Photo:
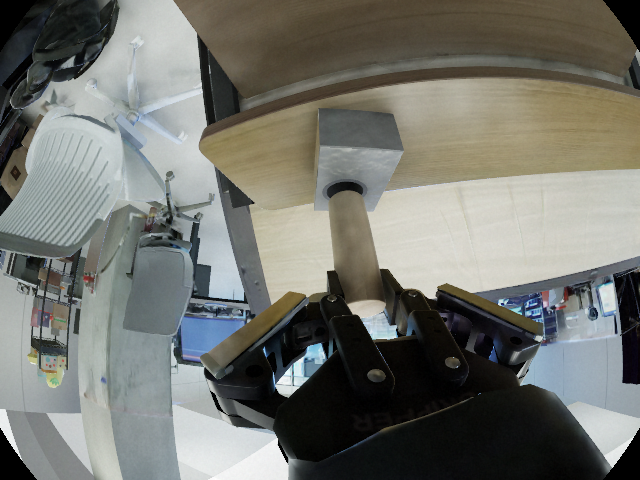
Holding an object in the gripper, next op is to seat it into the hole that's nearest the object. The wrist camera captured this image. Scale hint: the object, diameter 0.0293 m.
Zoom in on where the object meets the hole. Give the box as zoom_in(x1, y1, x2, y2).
zoom_in(240, 130, 450, 340)
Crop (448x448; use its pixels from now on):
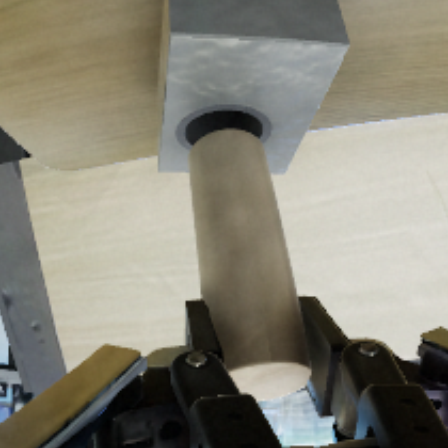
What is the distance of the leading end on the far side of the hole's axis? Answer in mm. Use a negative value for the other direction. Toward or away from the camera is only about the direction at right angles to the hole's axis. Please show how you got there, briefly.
Leading end at (226, 157), hole at (223, 132)
Gap along the axis ≈ 12.7 mm
Pushed straight in, it lands at (224, 128)
Its miss has a component of 3.5 px toward the camera
Scale that way ≈ 1.38 px/mm
Offset = 3.5 / 1.38 = 2.5 mm
Answer: -2.5
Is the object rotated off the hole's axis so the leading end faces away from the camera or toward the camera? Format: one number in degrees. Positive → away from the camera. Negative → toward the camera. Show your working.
If it were straight, the object would be seen about 60° from end-on
It's seen about 45° from end-on
Its rear end leans 60 - 45 = 15° toward the camera, so its leading end points away from the camera
Answer: 15
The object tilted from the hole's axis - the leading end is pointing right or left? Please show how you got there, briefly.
Leading end at (226, 157)
50 mm back along its center line: (244, 267)
If it were straight, that would be at (235, 286)
The difference has a component of 9.8 px right
At about 3.04 px/mm, that's 9.8 / 3.04 = 3.2 mm
Its rear end leans asin(3.2 / 50) = 4° that way, so its leading end points left
Answer: left
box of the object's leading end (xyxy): [187, 127, 265, 183]
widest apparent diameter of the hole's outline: 79 px
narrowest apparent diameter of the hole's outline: 42 px
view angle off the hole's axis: 58°
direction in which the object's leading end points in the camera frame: [-0.05, -0.79, 0.61]
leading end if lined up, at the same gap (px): (226, 160)
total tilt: 16°
